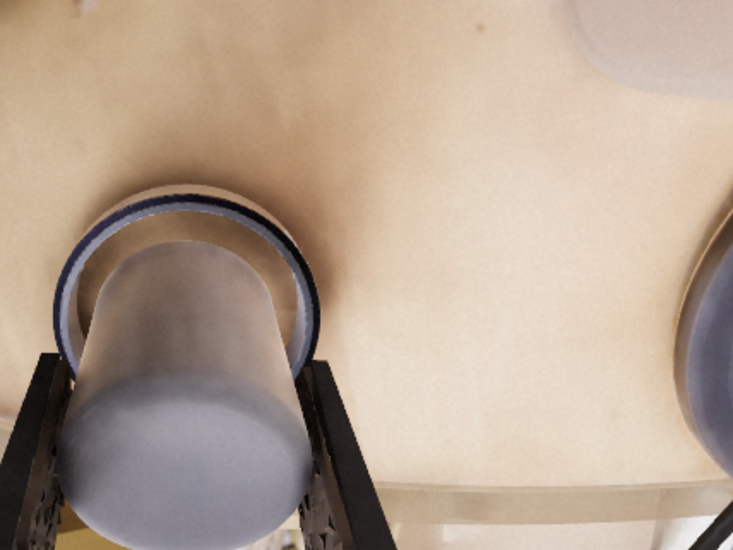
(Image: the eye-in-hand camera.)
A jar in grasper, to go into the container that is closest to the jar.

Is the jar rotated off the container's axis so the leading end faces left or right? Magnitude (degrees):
left, 1°
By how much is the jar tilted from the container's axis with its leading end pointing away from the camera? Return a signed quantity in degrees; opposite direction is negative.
-10
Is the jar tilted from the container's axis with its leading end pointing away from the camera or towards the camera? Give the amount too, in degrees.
towards, 10°
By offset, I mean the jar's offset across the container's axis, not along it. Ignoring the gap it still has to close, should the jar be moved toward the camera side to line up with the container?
No
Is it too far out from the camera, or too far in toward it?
Too far in toward the camera, 6.0 mm.
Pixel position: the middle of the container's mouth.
(185,328)
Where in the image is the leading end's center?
(184,319)
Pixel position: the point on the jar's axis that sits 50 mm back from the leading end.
(183,448)
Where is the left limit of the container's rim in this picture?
(67,322)
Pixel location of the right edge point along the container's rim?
(304,333)
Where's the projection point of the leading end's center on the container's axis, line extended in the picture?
(185,338)
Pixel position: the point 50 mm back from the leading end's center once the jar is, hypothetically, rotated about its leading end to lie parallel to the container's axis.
(179,414)
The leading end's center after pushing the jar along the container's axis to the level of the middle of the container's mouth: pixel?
(184,309)
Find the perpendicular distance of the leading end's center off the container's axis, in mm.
6.0 mm
